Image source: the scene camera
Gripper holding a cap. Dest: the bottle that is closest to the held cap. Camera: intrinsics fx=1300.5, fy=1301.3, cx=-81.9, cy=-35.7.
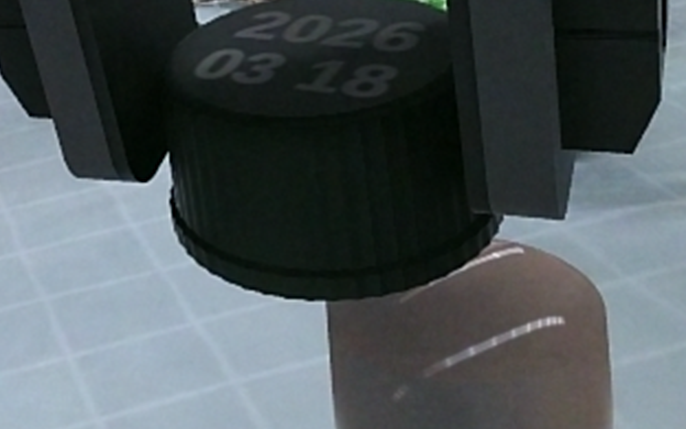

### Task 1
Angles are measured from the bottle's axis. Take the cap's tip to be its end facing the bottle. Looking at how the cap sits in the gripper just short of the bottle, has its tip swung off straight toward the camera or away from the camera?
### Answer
Its tip has swung 3° away from the camera.
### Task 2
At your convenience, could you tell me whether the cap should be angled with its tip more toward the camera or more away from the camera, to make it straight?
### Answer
Toward
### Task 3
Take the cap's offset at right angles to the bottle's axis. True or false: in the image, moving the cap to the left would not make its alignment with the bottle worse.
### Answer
False
